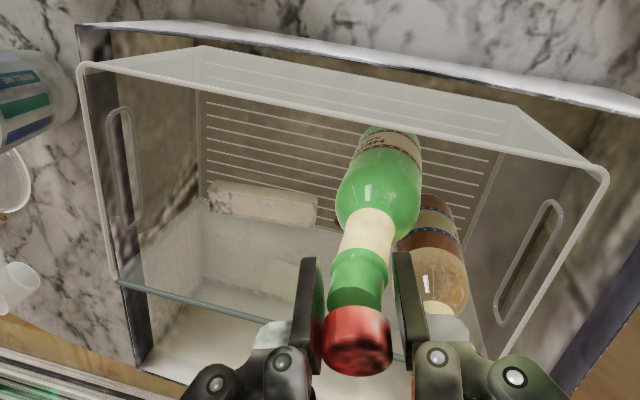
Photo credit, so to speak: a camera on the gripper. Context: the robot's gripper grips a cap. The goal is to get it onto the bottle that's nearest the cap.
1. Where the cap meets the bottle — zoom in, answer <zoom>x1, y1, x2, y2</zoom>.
<zoom>290, 250, 420, 380</zoom>
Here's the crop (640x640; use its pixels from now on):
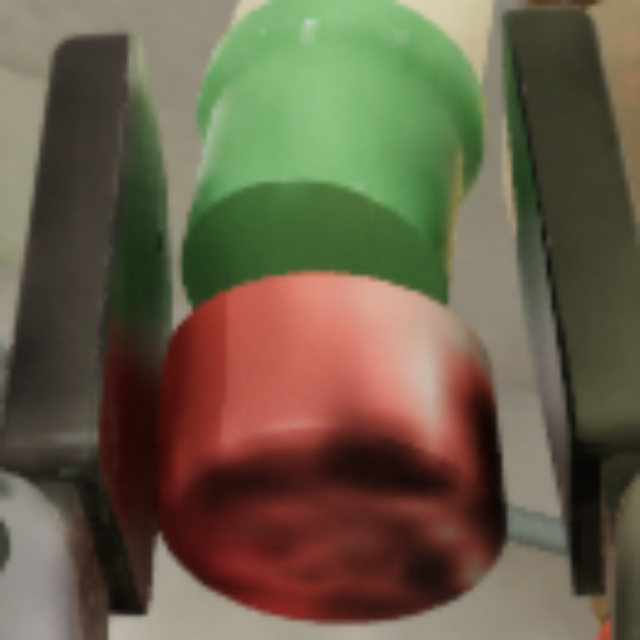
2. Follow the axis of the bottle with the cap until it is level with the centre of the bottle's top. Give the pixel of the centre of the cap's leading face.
[339, 292]
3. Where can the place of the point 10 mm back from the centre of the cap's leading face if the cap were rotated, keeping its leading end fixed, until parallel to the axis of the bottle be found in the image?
[311, 484]
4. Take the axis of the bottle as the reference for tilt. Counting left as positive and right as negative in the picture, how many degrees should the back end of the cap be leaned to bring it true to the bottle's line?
7°
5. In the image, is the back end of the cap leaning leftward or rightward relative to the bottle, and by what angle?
Rightward, 7°
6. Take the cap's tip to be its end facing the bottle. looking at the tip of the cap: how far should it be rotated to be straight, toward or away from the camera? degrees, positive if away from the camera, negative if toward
+9°
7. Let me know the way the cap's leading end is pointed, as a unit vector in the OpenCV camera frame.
[0.09, -0.60, 0.80]
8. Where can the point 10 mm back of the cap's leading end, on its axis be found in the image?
[326, 499]
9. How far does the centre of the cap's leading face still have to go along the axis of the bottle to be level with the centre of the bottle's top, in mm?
9 mm
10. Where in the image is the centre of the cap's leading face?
[327, 375]
